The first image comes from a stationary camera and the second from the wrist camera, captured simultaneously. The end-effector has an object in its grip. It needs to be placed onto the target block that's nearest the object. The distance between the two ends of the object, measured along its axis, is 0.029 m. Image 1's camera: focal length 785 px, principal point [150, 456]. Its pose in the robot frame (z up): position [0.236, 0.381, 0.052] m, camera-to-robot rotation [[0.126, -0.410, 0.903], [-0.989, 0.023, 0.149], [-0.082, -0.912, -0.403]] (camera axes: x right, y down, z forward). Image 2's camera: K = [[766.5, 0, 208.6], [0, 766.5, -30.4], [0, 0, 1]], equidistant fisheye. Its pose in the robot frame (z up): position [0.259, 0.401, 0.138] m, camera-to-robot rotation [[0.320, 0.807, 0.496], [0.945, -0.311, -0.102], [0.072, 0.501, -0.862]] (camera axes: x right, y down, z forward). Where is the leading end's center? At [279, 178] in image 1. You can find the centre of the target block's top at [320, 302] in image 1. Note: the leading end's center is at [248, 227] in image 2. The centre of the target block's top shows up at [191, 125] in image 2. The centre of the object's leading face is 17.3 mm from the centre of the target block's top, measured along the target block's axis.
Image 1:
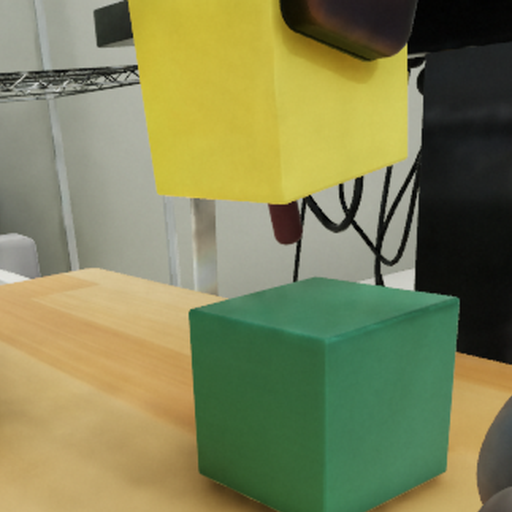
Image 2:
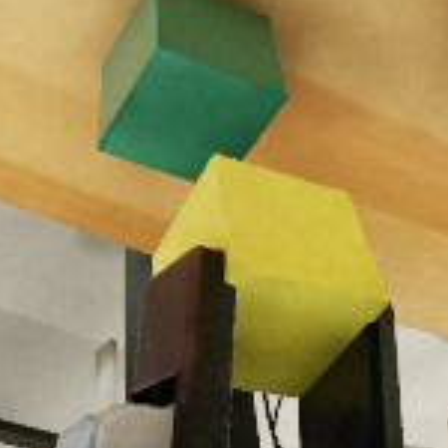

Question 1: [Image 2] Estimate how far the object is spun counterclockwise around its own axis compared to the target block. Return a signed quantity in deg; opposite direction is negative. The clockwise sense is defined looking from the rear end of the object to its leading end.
2

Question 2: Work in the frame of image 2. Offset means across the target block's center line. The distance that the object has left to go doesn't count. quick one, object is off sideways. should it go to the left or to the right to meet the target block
to the left

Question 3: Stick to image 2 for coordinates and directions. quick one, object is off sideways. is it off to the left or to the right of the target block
to the right

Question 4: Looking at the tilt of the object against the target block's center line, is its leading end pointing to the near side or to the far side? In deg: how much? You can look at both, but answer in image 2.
6° to the far side

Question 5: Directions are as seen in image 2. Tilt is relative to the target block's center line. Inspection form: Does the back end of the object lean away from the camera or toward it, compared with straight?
The back end leans 6° toward the camera.

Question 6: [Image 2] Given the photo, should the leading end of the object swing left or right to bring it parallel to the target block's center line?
Right

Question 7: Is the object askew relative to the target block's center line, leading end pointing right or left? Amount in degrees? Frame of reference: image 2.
2° left

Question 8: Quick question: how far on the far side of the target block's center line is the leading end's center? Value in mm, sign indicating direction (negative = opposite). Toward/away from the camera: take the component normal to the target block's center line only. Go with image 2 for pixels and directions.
12.7

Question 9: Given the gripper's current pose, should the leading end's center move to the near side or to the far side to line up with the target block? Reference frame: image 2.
Near side
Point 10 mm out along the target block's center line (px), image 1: [320, 236]
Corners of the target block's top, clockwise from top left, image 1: [184, 308], [315, 275], [463, 296], [325, 340]
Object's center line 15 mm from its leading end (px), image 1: [271, 77]
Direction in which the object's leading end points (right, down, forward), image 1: [0.16, 0.86, 0.48]
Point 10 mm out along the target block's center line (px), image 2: [194, 160]
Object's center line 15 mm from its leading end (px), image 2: [260, 282]
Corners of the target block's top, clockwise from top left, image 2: [157, 45], [292, 97], [220, 192], [94, 151]
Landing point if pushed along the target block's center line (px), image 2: [239, 165]
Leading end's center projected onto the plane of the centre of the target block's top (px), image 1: [280, 284]

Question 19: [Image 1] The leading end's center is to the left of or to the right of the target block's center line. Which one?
Left

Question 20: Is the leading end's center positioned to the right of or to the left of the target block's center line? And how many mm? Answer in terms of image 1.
6.2 mm left
